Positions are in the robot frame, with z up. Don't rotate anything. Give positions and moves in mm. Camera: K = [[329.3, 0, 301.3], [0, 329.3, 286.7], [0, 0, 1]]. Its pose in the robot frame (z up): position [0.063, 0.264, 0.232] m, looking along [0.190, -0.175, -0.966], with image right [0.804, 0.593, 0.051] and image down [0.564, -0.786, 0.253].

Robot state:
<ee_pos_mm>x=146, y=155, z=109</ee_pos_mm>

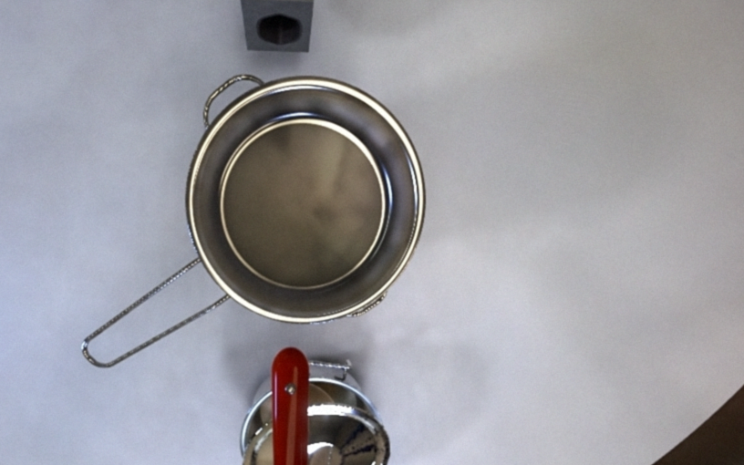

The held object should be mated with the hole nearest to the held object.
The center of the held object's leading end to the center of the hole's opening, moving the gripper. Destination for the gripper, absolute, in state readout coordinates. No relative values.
x=57, y=271, z=64
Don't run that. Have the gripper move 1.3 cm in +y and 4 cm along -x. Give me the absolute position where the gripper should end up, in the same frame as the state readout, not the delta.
x=106, y=168, z=109
